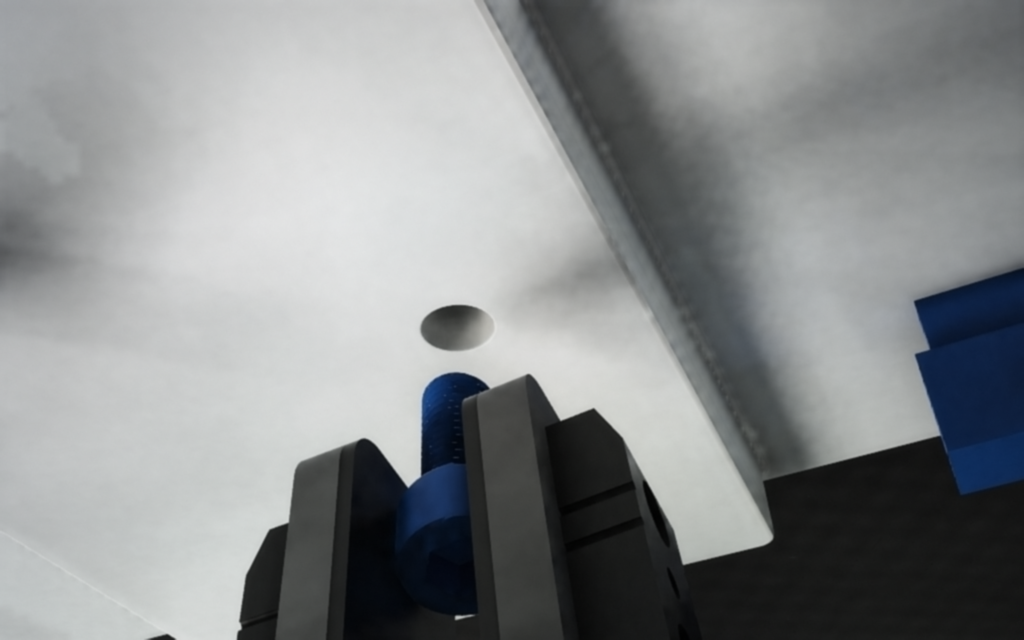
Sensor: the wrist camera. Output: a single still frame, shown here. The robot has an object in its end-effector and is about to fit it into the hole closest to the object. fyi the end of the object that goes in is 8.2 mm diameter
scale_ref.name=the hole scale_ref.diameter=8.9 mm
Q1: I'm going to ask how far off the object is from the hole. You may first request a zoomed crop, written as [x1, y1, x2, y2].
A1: [170, 100, 710, 640]
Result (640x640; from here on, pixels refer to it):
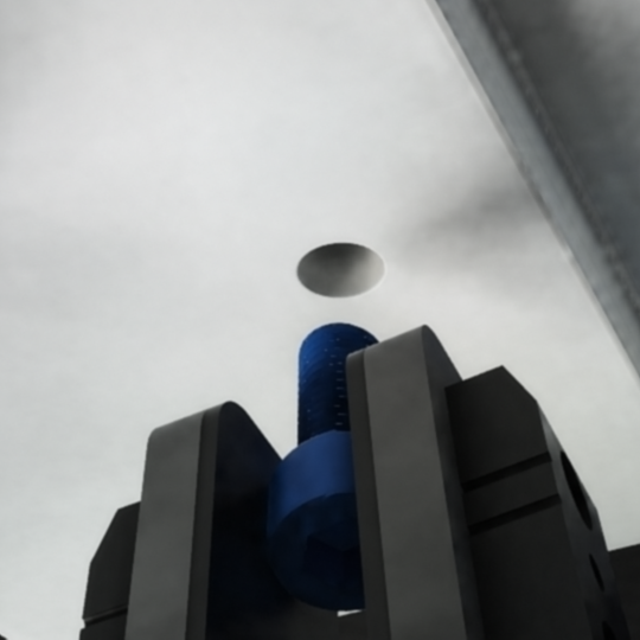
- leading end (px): x=340, y=355
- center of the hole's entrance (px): x=341, y=271
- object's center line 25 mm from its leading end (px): x=346, y=527
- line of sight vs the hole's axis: 51 degrees
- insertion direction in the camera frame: [-0.06, -0.78, 0.63]
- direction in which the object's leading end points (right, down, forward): [-0.06, -0.51, 0.86]
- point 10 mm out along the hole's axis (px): x=344, y=349
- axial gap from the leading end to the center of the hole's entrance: 12.8 mm
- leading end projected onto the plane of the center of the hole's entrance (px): x=337, y=253

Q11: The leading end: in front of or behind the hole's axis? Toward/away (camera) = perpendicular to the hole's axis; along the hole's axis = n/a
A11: in front

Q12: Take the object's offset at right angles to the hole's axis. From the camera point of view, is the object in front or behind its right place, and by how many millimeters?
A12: In front, 3.1 mm

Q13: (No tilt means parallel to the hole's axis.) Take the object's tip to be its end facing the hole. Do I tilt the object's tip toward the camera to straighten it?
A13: Yes.

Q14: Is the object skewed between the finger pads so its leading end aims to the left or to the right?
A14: left
